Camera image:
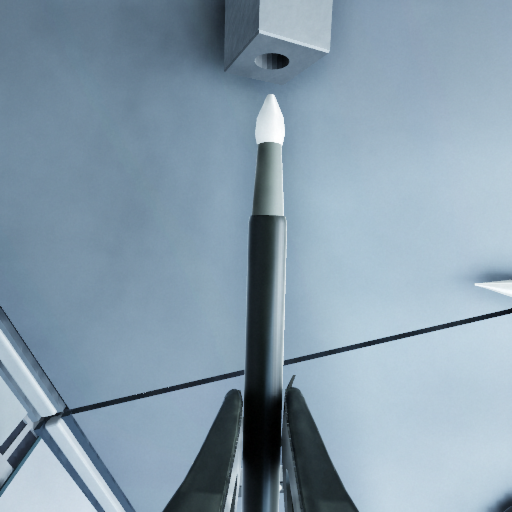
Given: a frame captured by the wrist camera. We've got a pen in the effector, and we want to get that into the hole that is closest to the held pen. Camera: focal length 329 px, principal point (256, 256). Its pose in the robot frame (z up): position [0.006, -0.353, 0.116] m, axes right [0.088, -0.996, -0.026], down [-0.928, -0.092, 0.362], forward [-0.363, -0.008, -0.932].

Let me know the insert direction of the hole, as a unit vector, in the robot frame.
[0.97, 0.06, -0.25]

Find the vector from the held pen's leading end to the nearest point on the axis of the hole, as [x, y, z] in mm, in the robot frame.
[-0.1, 0.0, -0.2]

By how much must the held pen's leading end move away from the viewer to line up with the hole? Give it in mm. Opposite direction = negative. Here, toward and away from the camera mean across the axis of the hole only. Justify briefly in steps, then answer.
Leading end at (270, 95), hole at (271, 61)
Gap along the axis ≈ 8.6 mm
Pushed straight in, it lands at (272, 61)
Its miss has a component of 0.4 px toward the viewer
Scale that way ≈ 1.78 px/mm
Offset = 0.4 / 1.78 = 0.2 mm
=> 0.2

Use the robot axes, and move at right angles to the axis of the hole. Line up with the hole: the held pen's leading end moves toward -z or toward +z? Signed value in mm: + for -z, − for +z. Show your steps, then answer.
Move to the right ≈ -0.1 mm, along [0.06, -1.00, 0.01]
Move away from the viewer ≈ 0.2 mm, along [-0.25, -0.03, -0.97]
z: -0.1 × 0.01 + 0.2 × -0.97 = -0.2 mm
=> 0.2

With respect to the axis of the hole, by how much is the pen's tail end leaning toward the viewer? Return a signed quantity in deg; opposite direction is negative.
4

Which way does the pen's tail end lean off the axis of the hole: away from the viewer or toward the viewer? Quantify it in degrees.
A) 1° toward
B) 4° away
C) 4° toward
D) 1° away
C

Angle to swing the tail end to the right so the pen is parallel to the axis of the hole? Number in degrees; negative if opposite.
-1

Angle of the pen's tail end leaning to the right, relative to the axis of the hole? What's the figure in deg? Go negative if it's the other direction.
1

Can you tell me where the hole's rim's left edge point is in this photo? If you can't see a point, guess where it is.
(254, 61)

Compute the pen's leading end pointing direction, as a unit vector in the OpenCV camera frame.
[0.02, -1.00, -0.06]

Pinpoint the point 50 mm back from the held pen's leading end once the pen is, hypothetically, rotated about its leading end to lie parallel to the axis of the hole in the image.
(264, 280)
